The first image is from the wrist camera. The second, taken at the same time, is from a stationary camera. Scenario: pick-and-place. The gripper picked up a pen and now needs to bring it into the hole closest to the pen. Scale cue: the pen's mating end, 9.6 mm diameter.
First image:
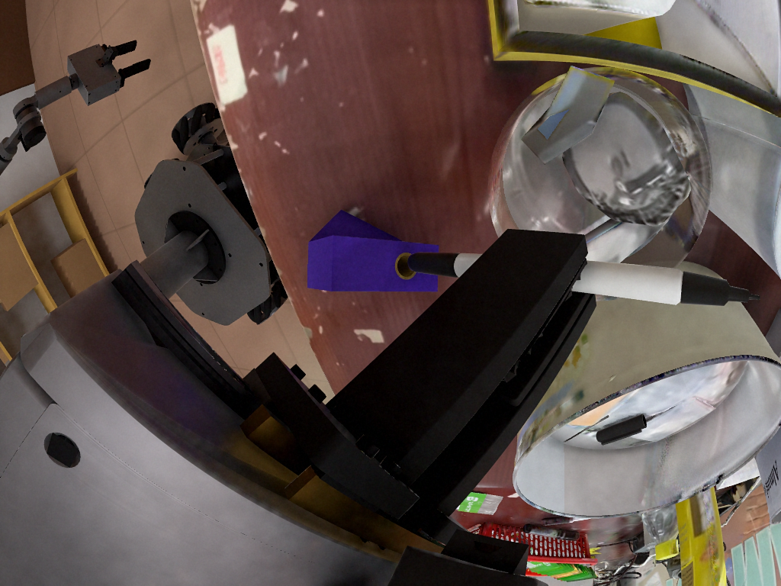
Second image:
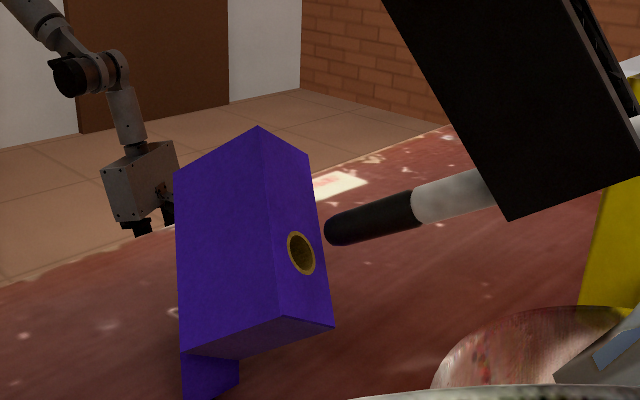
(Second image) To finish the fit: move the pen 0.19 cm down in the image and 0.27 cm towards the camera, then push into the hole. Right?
No. Tilt the pen's back end 5° up in the image and 6° away from the camera, pivoting on its leading end. Then make that move, and push it straight in.
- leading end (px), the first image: [412, 262]
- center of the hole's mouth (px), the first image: [406, 266]
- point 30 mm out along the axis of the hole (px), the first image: [447, 265]
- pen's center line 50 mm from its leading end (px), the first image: [507, 269]
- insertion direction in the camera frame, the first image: [-0.51, -0.06, 0.86]
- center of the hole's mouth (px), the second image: [301, 252]
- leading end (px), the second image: [329, 233]
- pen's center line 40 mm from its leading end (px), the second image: [461, 193]
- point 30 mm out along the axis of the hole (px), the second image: [393, 214]
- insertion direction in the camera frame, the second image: [-0.80, 0.37, 0.47]
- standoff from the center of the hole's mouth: 0.92 cm
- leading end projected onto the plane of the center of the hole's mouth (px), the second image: [303, 244]
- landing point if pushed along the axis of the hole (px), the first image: [401, 262]

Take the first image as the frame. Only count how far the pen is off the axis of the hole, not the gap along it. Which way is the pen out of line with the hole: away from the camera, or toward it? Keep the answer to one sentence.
It is out of line toward the camera.

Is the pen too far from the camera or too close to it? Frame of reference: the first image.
Too close to the camera, by 2.8 mm.

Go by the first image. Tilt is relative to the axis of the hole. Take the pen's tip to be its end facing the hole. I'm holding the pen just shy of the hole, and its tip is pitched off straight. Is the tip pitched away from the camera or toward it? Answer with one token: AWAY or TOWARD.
TOWARD

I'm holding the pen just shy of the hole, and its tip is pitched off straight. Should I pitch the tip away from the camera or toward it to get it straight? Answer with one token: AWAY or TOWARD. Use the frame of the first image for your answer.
AWAY
